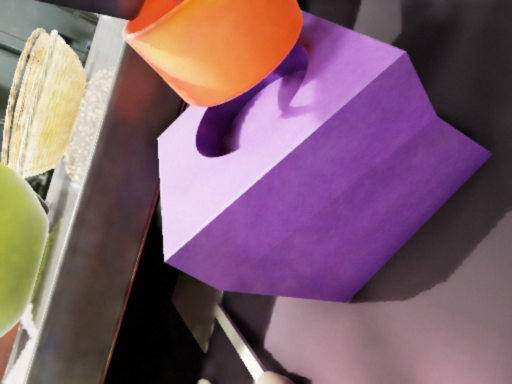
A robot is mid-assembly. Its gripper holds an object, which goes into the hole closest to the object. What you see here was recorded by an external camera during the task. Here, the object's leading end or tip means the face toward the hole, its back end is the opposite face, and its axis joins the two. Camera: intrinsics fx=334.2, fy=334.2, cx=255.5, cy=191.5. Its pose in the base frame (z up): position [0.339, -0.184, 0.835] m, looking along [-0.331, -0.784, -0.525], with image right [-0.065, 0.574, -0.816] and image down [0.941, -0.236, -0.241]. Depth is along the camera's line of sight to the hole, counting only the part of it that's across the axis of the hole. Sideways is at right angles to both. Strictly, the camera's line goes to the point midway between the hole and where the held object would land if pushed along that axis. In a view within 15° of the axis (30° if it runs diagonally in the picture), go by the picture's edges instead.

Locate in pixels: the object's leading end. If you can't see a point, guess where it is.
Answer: (241, 58)
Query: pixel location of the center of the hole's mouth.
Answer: (246, 98)
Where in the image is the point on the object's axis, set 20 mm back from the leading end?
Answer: (211, 14)
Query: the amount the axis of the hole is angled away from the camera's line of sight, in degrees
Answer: 66 degrees
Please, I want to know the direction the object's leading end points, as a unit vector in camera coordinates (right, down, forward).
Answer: [0.52, 0.56, 0.64]
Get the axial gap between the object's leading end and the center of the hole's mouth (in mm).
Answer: 10.7 mm
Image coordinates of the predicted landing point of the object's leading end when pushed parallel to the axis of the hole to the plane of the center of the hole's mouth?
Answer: (258, 78)
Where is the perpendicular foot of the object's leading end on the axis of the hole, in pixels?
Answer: (229, 79)
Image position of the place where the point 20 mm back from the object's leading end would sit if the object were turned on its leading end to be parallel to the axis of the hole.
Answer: (206, 18)
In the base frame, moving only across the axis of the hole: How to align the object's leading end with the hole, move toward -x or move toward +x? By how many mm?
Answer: +x, 10.6 mm
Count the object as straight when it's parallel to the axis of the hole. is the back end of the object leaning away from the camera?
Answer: no
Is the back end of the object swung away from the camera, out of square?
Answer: No
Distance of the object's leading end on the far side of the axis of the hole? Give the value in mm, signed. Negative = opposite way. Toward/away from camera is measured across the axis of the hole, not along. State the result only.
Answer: 6.7
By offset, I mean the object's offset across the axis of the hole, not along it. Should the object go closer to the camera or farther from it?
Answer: Closer
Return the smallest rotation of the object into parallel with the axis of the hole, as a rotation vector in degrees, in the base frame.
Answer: [7, 2, 1]
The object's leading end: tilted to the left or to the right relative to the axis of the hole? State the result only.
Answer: left
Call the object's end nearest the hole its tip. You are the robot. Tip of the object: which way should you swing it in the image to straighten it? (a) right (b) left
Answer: a
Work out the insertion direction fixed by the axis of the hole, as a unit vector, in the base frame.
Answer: [0.26, -0.22, -0.94]
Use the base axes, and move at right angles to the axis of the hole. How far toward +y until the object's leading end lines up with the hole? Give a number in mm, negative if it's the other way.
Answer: -2.3
